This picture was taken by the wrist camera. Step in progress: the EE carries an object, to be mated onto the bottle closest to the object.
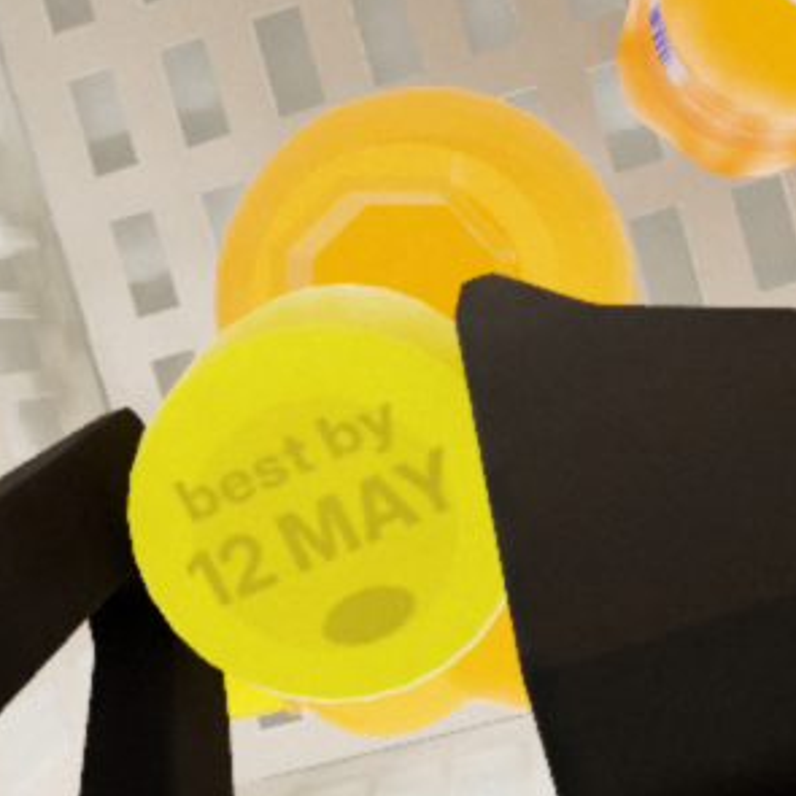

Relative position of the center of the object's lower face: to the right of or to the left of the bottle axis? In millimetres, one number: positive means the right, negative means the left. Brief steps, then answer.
Leading end at (347, 450), bottle at (390, 297)
Gap along the axis ≈ 9.0 mm
Pushed straight on, it lands at (361, 439)
Its miss has a component of 28.8 px to the left
Scale that way ≈ 11.21 px/mm
Offset = 28.8 / 11.21 = 2.6 mm
Final answer: -2.6

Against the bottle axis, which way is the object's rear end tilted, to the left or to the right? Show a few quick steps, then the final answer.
Leading end at (347, 450)
10 mm back along its center line: (335, 487)
If it were straight, that would be at (329, 464)
The difference has a component of 6.0 px to the right
At about 13.26 px/mm, that's 6.0 / 13.26 = 0.5 mm
Its rear end leans asin(0.5 / 10) = 3° that way, so its leading end points to the left
Final answer: right

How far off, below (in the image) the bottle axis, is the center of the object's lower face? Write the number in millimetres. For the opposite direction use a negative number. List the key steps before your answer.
Leading end at (347, 450), bottle at (390, 297)
Gap along the axis ≈ 9.0 mm
Pushed straight on, it lands at (361, 439)
Its miss has a component of 141.2 px toward the bottom of the picture
Scale that way ≈ 11.27 px/mm
Offset = 141.2 / 11.27 = 12.5 mm
Final answer: +12.5

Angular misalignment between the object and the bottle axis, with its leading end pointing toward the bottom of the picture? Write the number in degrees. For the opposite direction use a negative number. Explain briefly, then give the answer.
Leading end at (347, 450)
10 mm back along its center line: (335, 487)
If it were straight, that would be at (329, 464)
The difference has a component of 22.4 px toward the bottom of the picture
At about 13.3 px/mm, that's 22.4 / 13.3 = 1.7 mm
Its rear end leans asin(1.7 / 10) = 10° that way, so its leading end points toward the top of the picture
Final answer: -10

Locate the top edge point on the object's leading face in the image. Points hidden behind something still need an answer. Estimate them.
(344, 282)

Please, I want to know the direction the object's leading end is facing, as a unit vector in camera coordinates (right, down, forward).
[0.08, -0.25, 0.97]

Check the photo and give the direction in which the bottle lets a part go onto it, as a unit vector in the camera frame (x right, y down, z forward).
[0.12, -0.08, 0.99]

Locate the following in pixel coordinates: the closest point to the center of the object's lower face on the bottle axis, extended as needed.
(378, 297)

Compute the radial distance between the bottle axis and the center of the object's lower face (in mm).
12.8
